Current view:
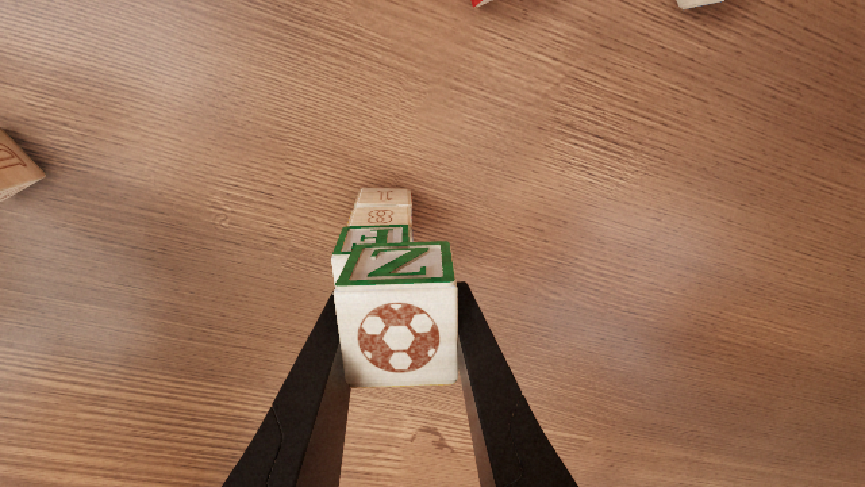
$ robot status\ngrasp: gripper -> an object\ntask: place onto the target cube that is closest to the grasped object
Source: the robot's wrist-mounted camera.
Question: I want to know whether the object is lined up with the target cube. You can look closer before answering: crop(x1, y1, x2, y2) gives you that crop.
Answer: crop(230, 130, 550, 450)
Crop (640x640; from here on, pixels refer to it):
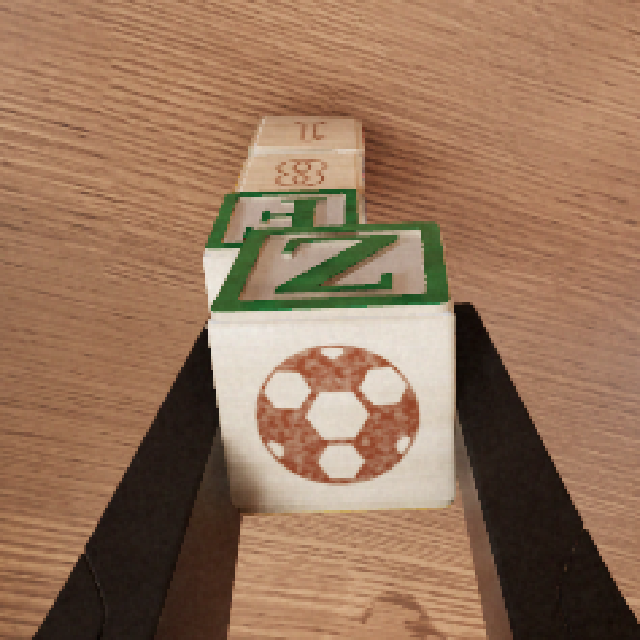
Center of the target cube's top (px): [287, 317]
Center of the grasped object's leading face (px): [350, 310]
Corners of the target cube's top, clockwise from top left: [200, 251], [362, 244], [367, 377], [218, 385]
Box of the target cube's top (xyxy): [200, 244, 367, 385]
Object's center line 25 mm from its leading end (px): [339, 396]
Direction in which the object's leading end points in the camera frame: [-0.01, -0.34, 0.94]
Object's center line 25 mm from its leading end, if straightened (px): [353, 409]
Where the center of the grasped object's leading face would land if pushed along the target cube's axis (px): [349, 250]
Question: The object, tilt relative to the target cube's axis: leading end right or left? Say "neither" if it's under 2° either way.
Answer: Right
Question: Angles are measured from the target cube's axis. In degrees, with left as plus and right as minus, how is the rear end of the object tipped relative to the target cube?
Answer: +4°
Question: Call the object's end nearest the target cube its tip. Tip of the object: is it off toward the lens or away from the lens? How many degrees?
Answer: Away from the lens, 4°
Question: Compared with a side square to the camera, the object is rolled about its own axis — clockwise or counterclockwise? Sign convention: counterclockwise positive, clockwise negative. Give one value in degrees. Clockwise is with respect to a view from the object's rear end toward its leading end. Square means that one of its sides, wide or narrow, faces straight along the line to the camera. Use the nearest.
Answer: 10
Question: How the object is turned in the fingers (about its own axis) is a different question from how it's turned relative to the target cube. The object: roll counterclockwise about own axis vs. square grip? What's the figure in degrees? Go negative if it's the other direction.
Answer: -1
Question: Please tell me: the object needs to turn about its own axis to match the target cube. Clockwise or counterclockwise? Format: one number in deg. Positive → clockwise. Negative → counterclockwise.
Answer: 1
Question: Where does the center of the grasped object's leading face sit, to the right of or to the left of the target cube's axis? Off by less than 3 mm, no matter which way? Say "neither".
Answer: Right
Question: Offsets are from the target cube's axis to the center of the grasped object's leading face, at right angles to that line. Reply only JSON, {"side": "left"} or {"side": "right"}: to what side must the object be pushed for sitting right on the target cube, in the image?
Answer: {"side": "left"}
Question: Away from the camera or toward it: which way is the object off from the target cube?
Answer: toward
